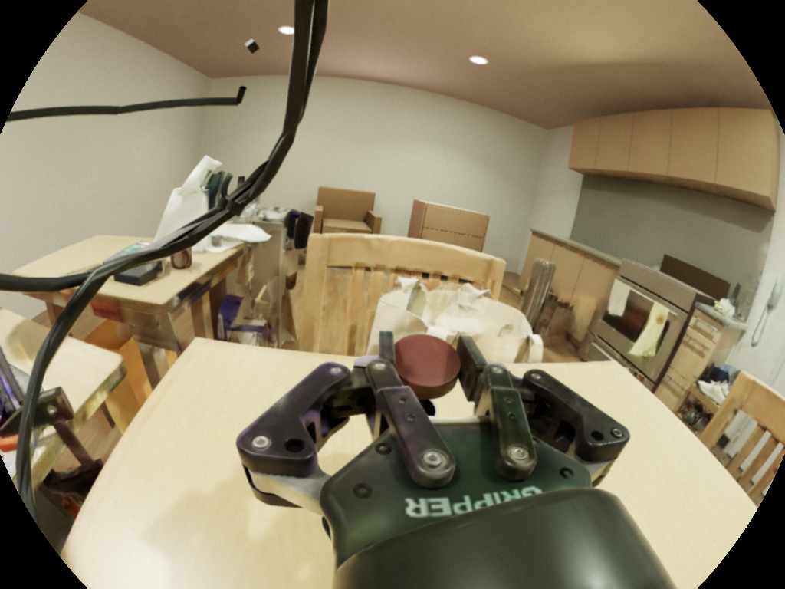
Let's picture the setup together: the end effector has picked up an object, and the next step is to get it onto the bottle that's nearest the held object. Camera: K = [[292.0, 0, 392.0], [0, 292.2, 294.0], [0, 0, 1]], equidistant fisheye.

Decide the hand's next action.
Tilt the object's tail end 13.7° further from the camera, pivoting on its bottom. Shift the object 7.8 mm further from the camera. Then push it straight on.
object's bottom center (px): (422,370)
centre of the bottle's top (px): (413,407)
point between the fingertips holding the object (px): (422,347)
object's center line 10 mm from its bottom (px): (425,358)
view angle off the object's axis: 42.0°
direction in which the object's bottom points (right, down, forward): [-0.10, 0.82, 0.56]
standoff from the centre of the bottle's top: 36.2 mm
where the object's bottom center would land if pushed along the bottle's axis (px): (410,414)
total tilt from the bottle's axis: 13.7°
